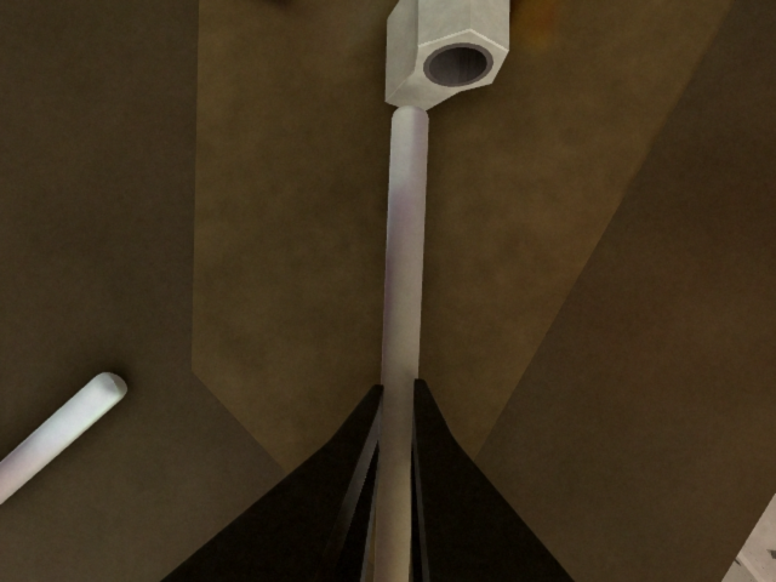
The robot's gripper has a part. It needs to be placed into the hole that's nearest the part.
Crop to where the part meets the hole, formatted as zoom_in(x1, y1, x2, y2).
zoom_in(230, 10, 510, 290)
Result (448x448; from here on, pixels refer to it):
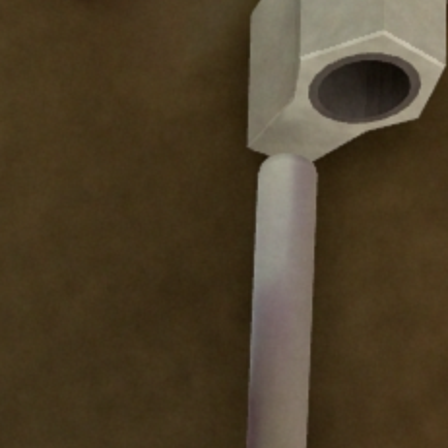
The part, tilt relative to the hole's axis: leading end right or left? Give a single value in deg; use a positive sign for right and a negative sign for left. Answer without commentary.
1
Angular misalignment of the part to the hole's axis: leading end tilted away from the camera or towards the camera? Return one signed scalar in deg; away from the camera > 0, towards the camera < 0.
5
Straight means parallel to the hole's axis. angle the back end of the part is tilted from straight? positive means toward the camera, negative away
+5°
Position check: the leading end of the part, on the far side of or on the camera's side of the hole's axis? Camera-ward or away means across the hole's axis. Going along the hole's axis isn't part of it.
Far side
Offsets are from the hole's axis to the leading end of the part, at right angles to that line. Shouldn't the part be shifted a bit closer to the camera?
Yes
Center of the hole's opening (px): (363, 91)
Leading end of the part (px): (288, 166)
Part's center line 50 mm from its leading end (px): (278, 408)
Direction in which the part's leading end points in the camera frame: [0.05, -0.99, 0.14]
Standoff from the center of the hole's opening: 9 mm
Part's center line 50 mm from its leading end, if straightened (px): (282, 411)
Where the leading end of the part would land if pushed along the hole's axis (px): (289, 123)
